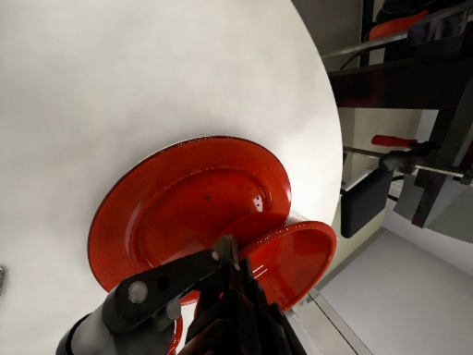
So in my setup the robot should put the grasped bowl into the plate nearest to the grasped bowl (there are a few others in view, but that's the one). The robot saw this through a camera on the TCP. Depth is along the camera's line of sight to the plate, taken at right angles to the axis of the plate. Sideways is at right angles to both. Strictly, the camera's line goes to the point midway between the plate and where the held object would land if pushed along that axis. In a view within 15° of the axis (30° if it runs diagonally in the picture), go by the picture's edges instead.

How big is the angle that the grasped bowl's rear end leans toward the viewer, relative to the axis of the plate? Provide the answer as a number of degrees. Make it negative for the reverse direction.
-1
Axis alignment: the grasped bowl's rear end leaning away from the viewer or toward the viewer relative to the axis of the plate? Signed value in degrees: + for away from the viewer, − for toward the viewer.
1
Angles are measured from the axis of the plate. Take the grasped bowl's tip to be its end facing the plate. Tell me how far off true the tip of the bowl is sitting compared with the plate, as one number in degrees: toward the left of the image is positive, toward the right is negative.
-4°
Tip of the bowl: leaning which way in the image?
Right
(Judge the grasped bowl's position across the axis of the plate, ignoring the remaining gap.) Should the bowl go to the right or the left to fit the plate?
It should go to the left.
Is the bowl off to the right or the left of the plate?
It's off to the right.
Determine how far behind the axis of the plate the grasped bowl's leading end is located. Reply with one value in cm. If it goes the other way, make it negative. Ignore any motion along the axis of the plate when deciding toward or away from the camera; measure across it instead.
1.56
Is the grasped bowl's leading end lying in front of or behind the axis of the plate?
behind
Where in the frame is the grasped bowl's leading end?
(249, 241)
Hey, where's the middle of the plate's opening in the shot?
(223, 233)
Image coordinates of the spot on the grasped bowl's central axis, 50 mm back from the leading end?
(270, 277)
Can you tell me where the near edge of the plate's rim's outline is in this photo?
(179, 167)
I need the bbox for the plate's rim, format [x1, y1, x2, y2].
[124, 153, 288, 293]
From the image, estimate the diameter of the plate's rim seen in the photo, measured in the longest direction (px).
178 px
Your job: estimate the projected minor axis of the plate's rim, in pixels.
122 px
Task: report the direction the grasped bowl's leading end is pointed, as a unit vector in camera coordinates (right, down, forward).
[-0.38, -0.43, 0.82]
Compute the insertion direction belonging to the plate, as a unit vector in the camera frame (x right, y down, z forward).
[-0.43, -0.39, 0.81]
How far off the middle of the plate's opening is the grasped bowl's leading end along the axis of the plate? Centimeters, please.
2.48 cm
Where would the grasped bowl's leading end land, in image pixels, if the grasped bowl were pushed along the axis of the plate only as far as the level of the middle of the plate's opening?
(241, 229)
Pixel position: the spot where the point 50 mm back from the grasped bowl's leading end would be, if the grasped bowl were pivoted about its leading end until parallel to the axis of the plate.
(272, 275)
